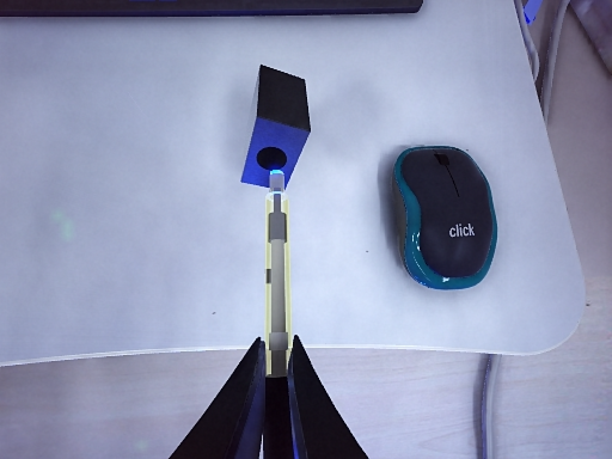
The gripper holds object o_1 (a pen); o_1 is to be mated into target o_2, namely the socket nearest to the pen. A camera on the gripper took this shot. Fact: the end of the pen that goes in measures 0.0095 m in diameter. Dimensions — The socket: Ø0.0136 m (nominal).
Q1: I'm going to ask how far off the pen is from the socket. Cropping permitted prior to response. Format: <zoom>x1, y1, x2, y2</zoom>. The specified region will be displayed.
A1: <zoom>200, 130, 330, 260</zoom>
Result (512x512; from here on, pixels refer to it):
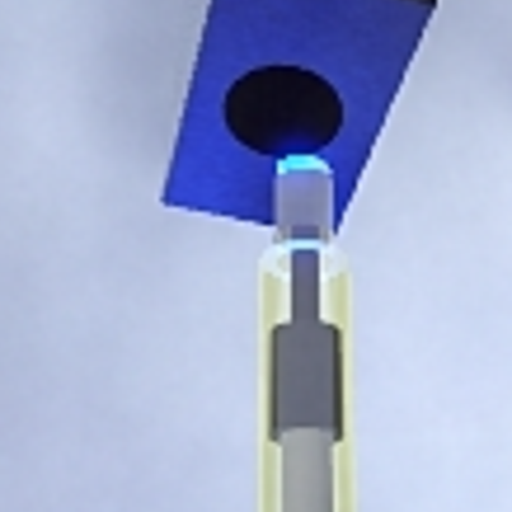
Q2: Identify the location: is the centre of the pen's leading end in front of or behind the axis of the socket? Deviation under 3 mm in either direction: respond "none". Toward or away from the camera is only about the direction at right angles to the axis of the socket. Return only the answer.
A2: none
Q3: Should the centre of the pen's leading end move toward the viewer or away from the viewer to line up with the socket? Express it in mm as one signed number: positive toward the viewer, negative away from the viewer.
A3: 1
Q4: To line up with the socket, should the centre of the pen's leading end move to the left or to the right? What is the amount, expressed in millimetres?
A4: left, 2 mm
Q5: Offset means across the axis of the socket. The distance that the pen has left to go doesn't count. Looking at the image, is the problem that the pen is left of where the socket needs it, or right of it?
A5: It's right of it.
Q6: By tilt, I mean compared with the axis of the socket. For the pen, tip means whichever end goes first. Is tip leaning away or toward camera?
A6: toward
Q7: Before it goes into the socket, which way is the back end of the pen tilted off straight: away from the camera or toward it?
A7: The back end is tilted 14° away from the camera.
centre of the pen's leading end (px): (303, 171)
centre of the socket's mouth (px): (283, 113)
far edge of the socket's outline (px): (283, 158)
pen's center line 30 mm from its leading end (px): (306, 427)
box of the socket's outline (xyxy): [222, 64, 343, 158]
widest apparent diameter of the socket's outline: 121 px
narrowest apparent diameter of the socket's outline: 93 px
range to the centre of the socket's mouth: 13.0 cm
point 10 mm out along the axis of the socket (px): (282, 175)
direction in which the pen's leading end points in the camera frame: [-0.05, -0.93, 0.36]
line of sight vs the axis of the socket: 41 degrees
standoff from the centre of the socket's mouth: 8 mm
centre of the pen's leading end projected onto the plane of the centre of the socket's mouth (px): (303, 120)
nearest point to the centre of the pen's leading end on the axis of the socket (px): (282, 165)
